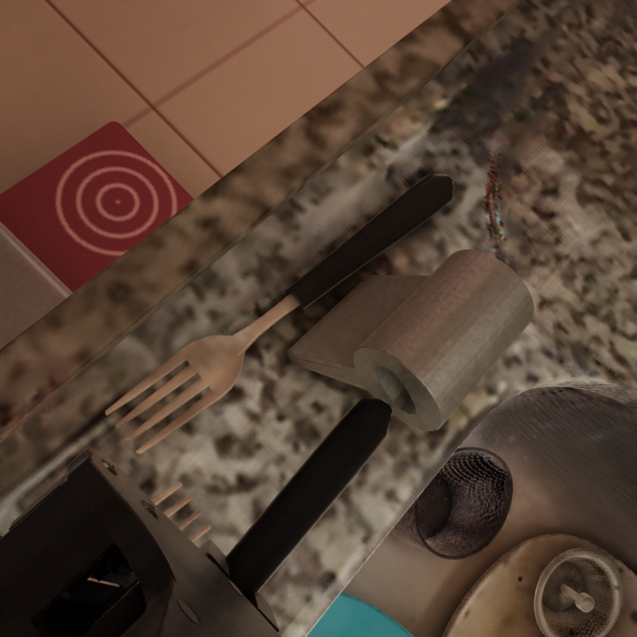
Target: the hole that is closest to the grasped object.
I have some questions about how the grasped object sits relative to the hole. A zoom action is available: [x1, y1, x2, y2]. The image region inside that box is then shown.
[200, 340, 450, 590]
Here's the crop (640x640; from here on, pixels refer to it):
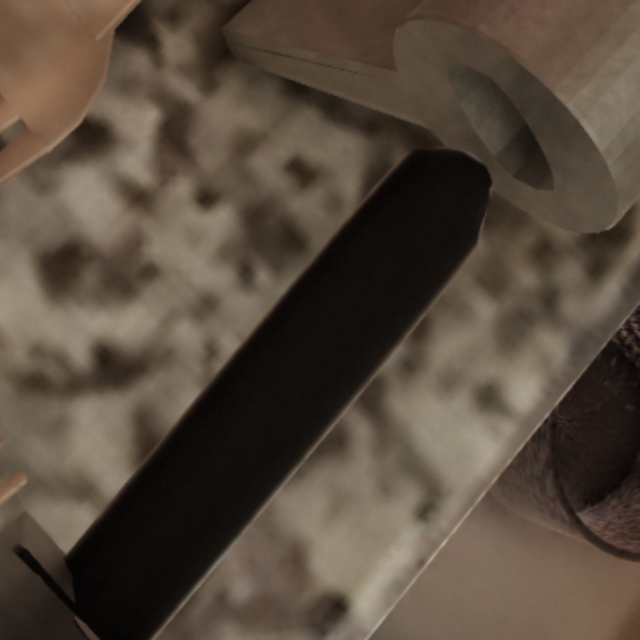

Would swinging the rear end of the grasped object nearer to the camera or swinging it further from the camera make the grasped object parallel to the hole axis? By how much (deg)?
Further, 15°

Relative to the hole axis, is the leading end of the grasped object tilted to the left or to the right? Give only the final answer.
Left

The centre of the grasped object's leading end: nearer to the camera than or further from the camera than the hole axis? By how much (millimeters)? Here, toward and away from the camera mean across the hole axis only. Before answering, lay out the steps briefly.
Leading end at (465, 172), hole at (500, 128)
Gap along the axis ≈ 5.0 mm
Pushed straight in, it lands at (489, 146)
Its miss has a component of 21.1 px further from the camera
Scale that way ≈ 3.06 px/mm
Offset = 21.1 / 3.06 = 6.9 mm
Answer: Further, 6.9 mm

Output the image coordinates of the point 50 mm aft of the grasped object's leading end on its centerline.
(229, 455)

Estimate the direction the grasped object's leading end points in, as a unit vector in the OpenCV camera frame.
[0.58, -0.53, 0.62]

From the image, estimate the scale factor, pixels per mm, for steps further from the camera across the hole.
3.2
